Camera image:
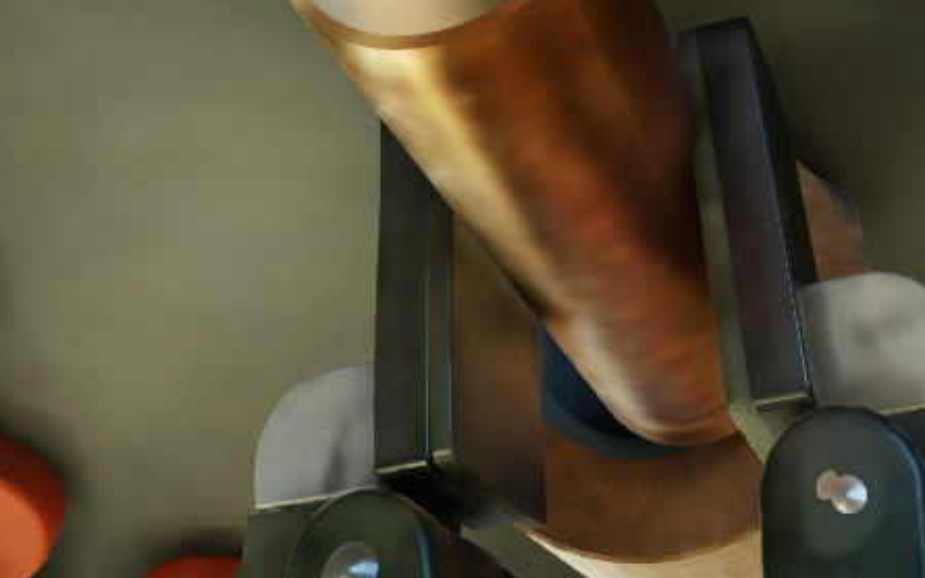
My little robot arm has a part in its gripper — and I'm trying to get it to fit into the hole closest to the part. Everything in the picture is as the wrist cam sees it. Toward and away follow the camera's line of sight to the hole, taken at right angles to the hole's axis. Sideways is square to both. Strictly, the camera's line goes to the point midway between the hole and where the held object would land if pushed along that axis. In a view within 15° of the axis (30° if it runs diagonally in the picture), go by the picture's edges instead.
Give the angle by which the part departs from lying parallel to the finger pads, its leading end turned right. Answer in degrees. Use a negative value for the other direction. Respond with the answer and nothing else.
-1
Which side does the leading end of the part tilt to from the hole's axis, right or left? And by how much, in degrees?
0°
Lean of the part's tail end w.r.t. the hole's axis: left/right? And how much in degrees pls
0°
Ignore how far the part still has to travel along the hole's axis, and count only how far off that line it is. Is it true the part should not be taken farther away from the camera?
No
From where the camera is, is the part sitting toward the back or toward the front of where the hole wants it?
front
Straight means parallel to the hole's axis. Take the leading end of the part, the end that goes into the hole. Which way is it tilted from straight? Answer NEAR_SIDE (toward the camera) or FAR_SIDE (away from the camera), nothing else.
NEAR_SIDE
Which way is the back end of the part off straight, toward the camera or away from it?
Away from the camera, by 4°.
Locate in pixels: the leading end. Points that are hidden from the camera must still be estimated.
(688, 347)
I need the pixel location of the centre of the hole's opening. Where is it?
(644, 322)
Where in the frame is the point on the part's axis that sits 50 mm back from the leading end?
(568, 140)
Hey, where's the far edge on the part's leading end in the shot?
(643, 271)
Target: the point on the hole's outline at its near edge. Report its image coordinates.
(702, 421)
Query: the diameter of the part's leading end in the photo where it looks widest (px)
199 px
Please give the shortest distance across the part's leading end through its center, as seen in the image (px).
184 px
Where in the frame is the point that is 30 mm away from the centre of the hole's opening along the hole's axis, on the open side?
(587, 229)
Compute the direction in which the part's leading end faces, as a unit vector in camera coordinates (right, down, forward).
[0.24, 0.51, 0.82]
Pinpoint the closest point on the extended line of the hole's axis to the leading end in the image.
(636, 309)
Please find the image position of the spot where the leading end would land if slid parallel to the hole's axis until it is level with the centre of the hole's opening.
(695, 359)
